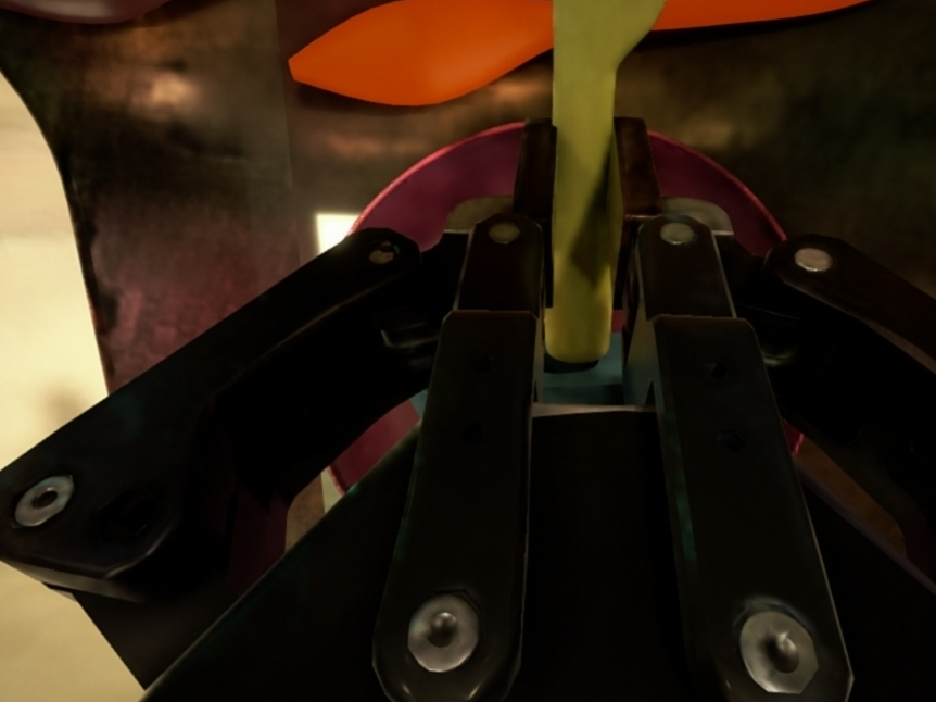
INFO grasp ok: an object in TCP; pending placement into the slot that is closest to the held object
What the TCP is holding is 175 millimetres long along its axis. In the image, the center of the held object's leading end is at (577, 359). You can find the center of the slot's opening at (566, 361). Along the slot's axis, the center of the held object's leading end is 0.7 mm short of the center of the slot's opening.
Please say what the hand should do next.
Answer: Swing the object's tail end 5° left and 4° to the far side, pivoting on its leading end. Move the object 3.6 mm left. Then guide it straight in.
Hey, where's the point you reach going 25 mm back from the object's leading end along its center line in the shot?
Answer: (578, 309)
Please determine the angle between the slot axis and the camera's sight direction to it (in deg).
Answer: 40
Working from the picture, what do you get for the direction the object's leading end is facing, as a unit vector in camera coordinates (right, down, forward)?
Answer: [0.05, 0.61, 0.79]
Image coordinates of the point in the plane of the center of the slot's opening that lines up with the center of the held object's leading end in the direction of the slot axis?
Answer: (577, 360)
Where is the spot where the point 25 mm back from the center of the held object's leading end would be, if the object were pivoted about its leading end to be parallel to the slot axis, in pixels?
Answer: (569, 305)
